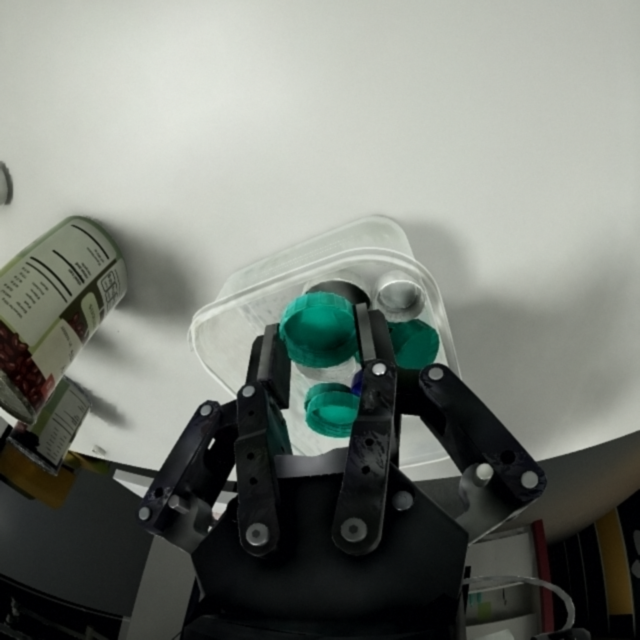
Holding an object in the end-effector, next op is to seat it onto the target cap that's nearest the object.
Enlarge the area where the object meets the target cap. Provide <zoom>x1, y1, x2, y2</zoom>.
<zoom>220, 220, 400, 400</zoom>
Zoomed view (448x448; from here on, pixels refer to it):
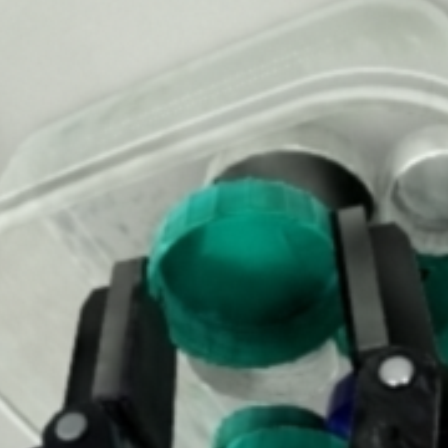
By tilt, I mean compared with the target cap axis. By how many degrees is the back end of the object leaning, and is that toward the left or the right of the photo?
6°, toward the right.
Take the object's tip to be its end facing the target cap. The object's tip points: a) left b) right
a
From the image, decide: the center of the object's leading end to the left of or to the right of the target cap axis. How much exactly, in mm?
left, 7 mm
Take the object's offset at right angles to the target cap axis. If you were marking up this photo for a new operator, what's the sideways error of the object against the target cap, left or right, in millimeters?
Left, 7 mm
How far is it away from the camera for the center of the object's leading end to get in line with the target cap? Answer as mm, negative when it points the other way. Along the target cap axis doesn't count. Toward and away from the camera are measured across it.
-1
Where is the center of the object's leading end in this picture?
[250, 256]
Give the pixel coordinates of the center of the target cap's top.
[289, 226]
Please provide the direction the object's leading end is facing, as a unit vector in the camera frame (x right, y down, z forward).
[-0.01, -0.63, 0.77]
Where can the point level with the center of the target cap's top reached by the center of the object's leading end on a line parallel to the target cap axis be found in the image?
[255, 224]
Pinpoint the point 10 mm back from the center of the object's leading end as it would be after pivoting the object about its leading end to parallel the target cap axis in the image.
[244, 290]
